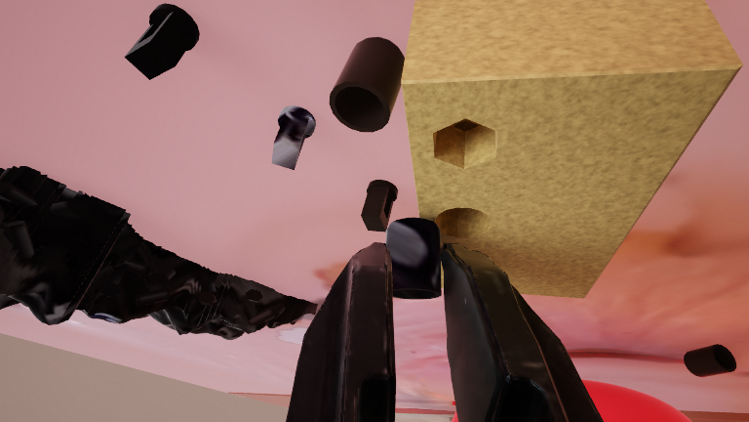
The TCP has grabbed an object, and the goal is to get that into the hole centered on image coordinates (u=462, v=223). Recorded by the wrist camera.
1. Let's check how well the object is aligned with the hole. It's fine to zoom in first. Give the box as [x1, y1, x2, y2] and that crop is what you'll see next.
[260, 100, 510, 350]
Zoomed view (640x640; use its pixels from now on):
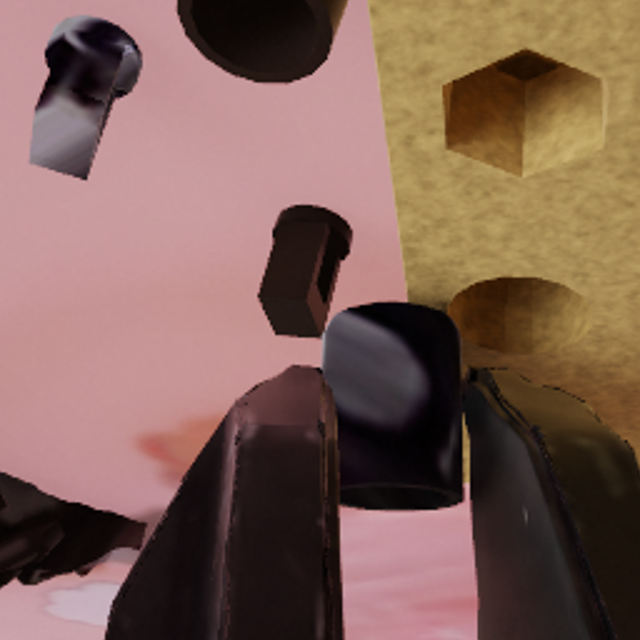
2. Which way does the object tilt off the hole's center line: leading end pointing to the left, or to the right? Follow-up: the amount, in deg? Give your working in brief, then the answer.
Leading end at [391, 312]
20 mm back along its center line: [390, 498]
If it were straight, that would be at [372, 484]
The difference has a component of 17.1 px to the right
At about 10.19 px/mm, that's 17.1 / 10.19 = 1.7 mm
Its tail end leans asin(1.7 / 20) = 5° that way, so its leading end points to the left
Answer: Left, 5 degrees
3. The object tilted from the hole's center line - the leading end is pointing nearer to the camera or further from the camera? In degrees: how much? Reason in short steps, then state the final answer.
If it were straight, the object would be seen about 57° from end-on
It's seen about 69° from end-on
Its tail end leans 69 - 57 = 12° further from the camera, so its leading end points nearer to the camera
Answer: Nearer, 12 degrees
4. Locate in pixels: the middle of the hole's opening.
[518, 317]
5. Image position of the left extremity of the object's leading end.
[329, 312]
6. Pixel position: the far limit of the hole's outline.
[512, 354]
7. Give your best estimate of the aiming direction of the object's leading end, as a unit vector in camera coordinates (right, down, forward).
[0.04, -0.92, 0.38]
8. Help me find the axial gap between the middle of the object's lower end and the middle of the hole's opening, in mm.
1.3 mm
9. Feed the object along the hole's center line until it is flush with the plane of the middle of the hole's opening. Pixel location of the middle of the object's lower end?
[392, 302]
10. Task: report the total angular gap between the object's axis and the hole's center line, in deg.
13 degrees
